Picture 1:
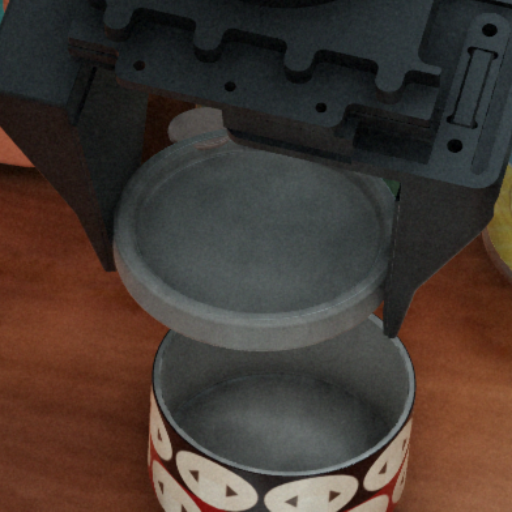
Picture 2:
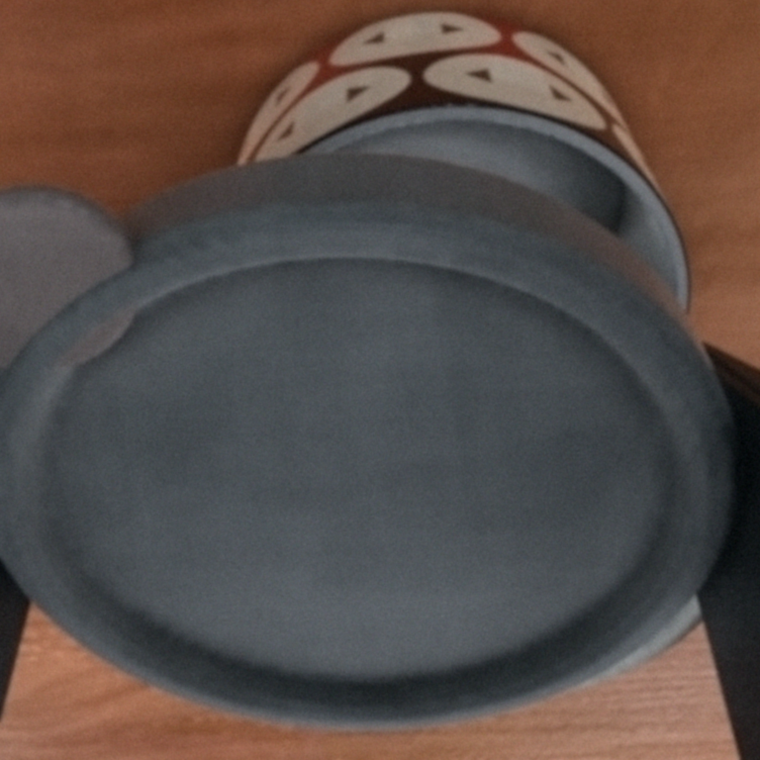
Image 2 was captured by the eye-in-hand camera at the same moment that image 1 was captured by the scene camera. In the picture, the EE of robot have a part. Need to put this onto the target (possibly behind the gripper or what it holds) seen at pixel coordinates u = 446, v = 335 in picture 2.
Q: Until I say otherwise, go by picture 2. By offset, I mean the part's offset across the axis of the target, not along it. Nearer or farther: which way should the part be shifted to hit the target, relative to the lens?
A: Farther

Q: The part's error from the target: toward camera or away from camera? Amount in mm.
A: Toward camera, 8.5 mm.

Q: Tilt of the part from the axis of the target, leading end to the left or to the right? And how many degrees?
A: 1 deg right
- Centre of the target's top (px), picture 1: (284, 377)
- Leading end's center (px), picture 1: (257, 250)
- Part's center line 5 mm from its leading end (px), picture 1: (258, 234)
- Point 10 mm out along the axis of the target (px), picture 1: (287, 348)
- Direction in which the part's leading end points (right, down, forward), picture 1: [-0.11, 0.74, 0.67]
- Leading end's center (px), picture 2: (358, 468)
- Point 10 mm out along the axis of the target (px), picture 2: (451, 384)
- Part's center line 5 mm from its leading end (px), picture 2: (357, 506)
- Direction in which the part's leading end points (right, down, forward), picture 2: [0.01, -0.64, 0.77]
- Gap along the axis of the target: 31.7 mm
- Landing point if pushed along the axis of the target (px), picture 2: (361, 285)
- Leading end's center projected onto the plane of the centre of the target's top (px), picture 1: (250, 343)

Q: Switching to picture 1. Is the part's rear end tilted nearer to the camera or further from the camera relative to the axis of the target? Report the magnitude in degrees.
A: 1 deg further
